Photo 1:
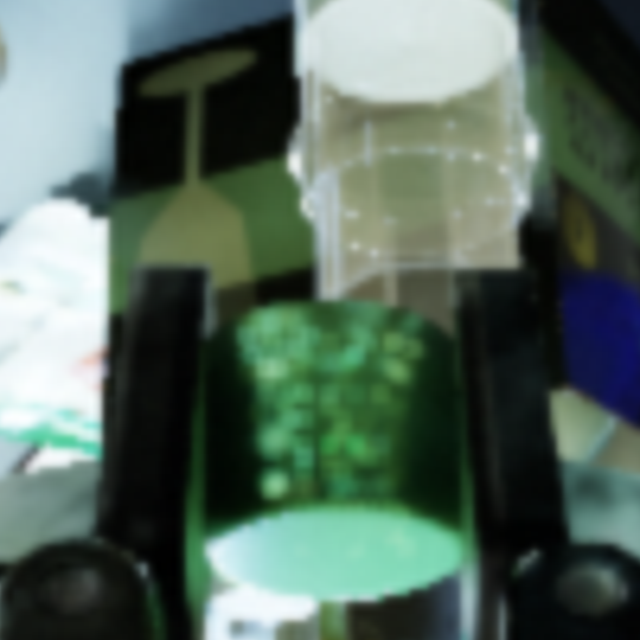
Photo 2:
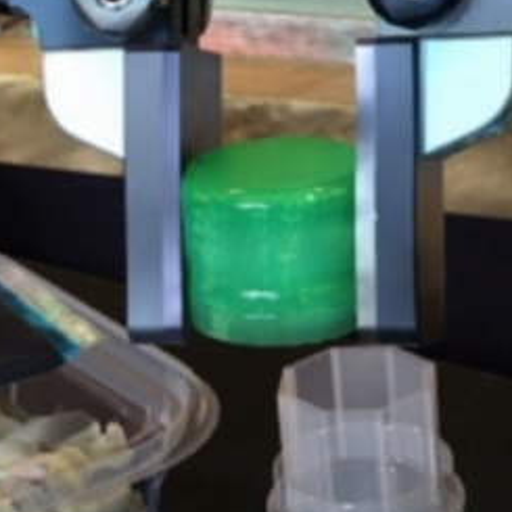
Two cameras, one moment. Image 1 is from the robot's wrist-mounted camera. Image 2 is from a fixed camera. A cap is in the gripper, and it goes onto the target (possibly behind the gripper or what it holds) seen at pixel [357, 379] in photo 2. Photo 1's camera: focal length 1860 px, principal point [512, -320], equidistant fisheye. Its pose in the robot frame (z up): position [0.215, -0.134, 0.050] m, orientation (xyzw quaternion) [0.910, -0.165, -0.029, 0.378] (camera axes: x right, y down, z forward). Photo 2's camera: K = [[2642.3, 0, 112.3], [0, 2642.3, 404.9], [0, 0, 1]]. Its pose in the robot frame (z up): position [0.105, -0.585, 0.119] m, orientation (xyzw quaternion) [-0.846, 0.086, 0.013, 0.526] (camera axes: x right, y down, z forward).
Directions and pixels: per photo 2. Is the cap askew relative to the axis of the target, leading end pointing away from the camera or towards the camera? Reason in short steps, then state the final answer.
Leading end at [286, 310]
10 mm back along its center line: [281, 236]
If it were straight, that would be at [279, 238]
The difference has a component of 2.1 px away from the camera
At about 3.14 px/mm, that's 2.1 / 3.14 = 0.7 mm
Its tail end leans asin(0.7 / 10) = 4° that way, so its leading end points towards the camera
Answer: towards
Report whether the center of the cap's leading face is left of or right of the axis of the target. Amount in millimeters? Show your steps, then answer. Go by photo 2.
Leading end at [286, 310], target at [357, 379]
Gap along the axis ≈ 7.7 mm
Pushed straight on, it lands at [291, 364]
Its miss has a component of 65.0 px left
Scale that way ≈ 7.83 px/mm
Offset = 65.0 / 7.83 = 8.3 mm
Answer: left, 8.3 mm
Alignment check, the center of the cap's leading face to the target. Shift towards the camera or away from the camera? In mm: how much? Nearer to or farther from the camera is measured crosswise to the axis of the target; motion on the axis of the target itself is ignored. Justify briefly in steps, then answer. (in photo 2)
Photo 2: leading end at [286, 310], target at [357, 379]
Photo 1: leading end at [328, 364], target at [424, 307]
Let g be the gap along the axis, d the offset away from photo 2's camera, and s the offset to the right in photo 2
s ≈ -8.3 mm
In photo 2 it looks 9.5 mm out along the axis: 0.89 g + 0.45 d + 0.01 s = 9.5
In photo 1 it looks 5.0 mm out along the axis: 0.9 g - 0.44 d - 0.08 s = 5.0
Solving: g = 7.7 mm, d = 6.0 mm
Answer: towards, 6.0 mm
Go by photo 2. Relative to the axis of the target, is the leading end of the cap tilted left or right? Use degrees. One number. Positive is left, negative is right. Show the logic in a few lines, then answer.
Leading end at [286, 310]
10 mm back along its center line: [281, 236]
If it were straight, that would be at [279, 238]
The difference has a component of 1.8 px right
At about 7.93 px/mm, that's 1.8 / 7.93 = 0.2 mm
Its tail end leans asin(0.2 / 10) = 1° that way, so its leading end points left
Answer: 1
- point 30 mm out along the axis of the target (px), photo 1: [441, 598]
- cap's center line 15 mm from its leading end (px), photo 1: [333, 508]
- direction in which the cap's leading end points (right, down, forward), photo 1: [-0.08, -0.65, 0.76]
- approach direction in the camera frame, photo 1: [-0.07, -0.70, 0.71]
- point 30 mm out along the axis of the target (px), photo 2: [340, 159]
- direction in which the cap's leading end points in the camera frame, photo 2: [0.09, 0.92, 0.39]
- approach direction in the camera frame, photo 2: [0.11, 0.89, 0.45]
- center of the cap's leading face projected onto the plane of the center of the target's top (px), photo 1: [326, 291]
